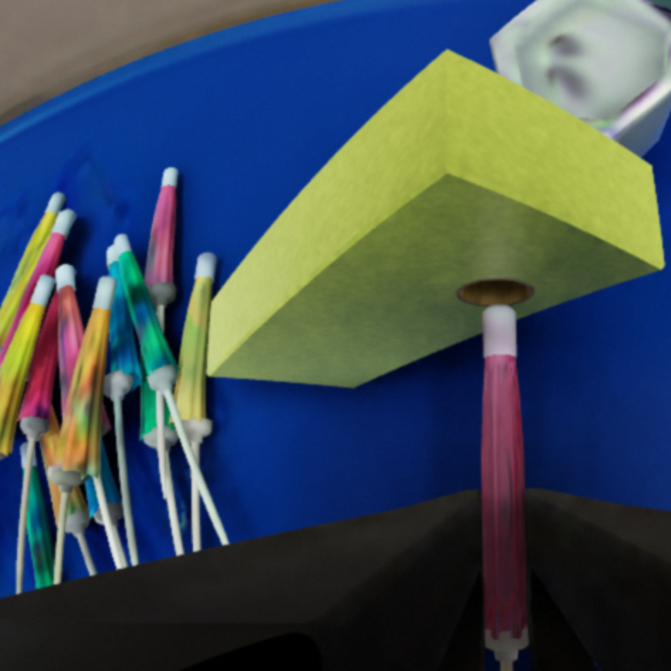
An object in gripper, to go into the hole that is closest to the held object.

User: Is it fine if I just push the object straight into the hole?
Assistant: Not yet. Swing the object's tail end 5° towards the camera, pivoting on its leading end. Then push it straight in.

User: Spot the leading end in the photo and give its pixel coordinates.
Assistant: [499, 306]

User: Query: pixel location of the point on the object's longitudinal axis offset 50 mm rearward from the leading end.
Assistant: [505, 625]

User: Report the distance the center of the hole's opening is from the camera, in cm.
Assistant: 9.5 cm

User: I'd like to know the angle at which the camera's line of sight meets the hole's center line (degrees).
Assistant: 68°

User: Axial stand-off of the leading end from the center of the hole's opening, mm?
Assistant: 2 mm

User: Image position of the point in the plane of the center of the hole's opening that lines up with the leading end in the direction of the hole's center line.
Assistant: [498, 296]

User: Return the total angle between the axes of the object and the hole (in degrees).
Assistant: 5°
